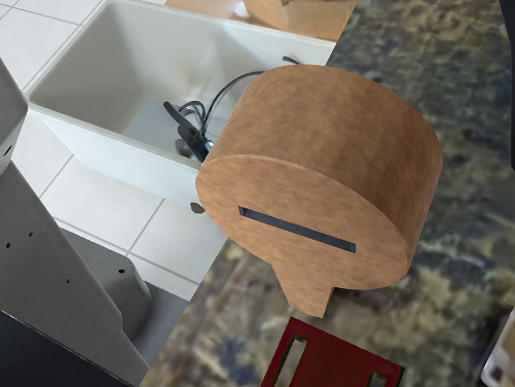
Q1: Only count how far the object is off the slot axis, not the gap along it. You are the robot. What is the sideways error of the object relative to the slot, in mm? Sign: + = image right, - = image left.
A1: +22 mm
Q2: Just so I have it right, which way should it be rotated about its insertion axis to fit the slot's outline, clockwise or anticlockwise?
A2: Anticlockwise
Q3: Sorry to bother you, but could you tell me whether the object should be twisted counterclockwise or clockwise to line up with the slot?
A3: Counterclockwise
